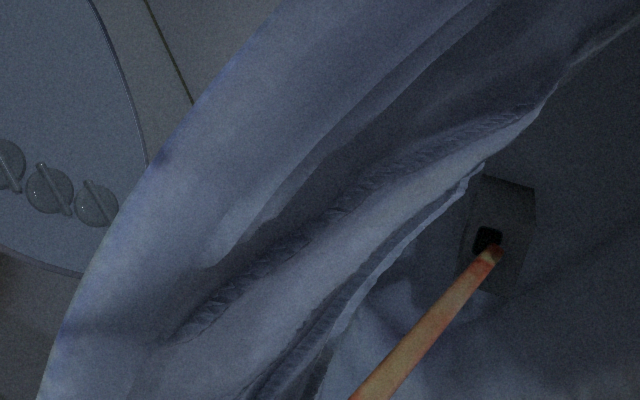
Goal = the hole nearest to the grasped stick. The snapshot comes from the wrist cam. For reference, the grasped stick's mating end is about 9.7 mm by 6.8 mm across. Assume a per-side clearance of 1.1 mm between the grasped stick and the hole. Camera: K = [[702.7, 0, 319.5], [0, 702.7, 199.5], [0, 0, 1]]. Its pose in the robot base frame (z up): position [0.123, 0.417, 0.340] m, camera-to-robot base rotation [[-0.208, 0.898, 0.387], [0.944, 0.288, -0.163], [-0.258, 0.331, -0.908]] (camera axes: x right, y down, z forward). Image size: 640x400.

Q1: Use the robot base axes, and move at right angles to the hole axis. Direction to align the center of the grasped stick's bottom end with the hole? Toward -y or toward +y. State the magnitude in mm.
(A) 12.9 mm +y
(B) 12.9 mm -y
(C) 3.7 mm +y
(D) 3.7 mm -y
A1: D

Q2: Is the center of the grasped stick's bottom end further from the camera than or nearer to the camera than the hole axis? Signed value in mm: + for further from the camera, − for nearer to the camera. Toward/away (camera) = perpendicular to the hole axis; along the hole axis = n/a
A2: 1.4

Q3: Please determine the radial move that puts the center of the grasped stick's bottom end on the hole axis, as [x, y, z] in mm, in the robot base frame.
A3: [-0.6, -3.7, 0.0]

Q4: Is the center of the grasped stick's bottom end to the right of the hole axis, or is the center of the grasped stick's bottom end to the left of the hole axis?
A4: Right

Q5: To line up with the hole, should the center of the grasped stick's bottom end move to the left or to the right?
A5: Left

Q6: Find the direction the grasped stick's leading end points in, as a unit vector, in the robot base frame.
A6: [0.04, 0.22, -0.97]

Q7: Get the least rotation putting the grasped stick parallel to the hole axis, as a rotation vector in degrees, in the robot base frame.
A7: [-13, 2, 0]

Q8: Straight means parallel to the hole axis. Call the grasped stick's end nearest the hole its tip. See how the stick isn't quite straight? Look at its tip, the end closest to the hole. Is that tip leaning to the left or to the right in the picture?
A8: Right

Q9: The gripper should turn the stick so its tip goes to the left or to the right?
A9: So the tip goes to the left.

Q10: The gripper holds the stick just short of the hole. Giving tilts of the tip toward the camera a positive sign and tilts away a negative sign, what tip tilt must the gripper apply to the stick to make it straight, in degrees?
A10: +5°

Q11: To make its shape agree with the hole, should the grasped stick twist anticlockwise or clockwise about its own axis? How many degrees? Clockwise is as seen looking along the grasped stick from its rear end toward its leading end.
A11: 16 deg anticlockwise

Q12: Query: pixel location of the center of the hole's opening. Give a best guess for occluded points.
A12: (487, 242)

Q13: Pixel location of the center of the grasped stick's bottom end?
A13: (495, 250)

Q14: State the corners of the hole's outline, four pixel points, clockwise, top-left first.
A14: (480, 226), (502, 233), (493, 259), (471, 252)

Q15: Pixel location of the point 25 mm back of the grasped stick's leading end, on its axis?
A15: (479, 269)

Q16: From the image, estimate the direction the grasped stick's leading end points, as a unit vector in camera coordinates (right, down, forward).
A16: [0.45, -0.22, 0.86]

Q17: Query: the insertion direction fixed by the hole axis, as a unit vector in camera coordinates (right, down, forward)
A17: [0.26, -0.33, 0.91]

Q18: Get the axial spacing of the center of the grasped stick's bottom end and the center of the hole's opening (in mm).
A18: 3.4

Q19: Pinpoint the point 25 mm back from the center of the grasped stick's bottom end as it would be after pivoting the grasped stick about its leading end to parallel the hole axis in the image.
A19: (493, 277)

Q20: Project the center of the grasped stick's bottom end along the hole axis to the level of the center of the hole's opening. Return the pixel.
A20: (495, 247)
